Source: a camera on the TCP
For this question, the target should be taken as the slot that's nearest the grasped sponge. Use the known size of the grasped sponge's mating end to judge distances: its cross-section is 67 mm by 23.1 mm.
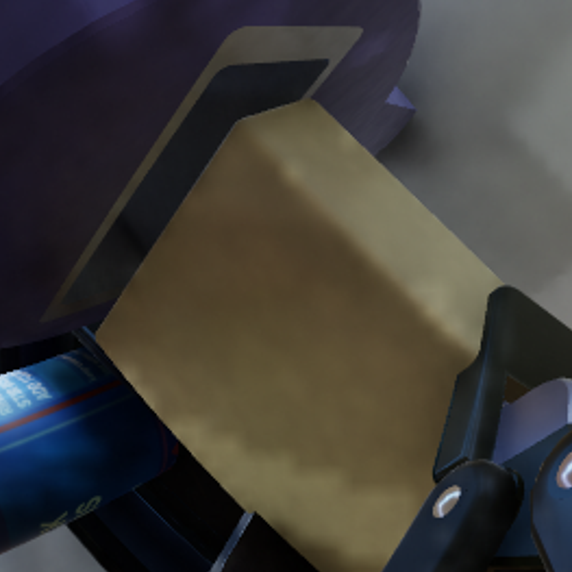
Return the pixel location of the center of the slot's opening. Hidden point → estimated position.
(178, 198)

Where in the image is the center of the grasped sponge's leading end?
(188, 229)

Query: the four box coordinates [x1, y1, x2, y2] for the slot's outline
[57, 58, 333, 307]

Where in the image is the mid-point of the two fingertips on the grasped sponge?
(419, 402)

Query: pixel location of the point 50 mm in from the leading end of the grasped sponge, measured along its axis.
(371, 423)

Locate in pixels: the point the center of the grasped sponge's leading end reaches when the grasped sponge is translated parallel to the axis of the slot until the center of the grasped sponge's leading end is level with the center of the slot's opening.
(176, 211)

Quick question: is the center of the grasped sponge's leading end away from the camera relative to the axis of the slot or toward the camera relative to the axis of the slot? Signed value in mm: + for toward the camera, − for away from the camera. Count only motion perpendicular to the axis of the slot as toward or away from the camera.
-5.5

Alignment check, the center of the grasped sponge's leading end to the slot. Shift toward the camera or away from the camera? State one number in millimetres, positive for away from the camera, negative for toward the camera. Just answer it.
-5.5

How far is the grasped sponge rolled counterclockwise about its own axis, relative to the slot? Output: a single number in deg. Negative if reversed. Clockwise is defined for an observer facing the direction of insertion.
-1

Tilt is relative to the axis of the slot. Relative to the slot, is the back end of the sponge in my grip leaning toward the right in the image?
Yes

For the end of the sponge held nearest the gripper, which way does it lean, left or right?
right

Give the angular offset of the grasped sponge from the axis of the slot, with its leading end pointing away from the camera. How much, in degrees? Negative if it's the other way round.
-2

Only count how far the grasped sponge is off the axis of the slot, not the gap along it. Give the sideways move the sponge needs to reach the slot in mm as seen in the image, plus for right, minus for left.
+1.6 mm

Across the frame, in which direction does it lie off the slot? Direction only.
left
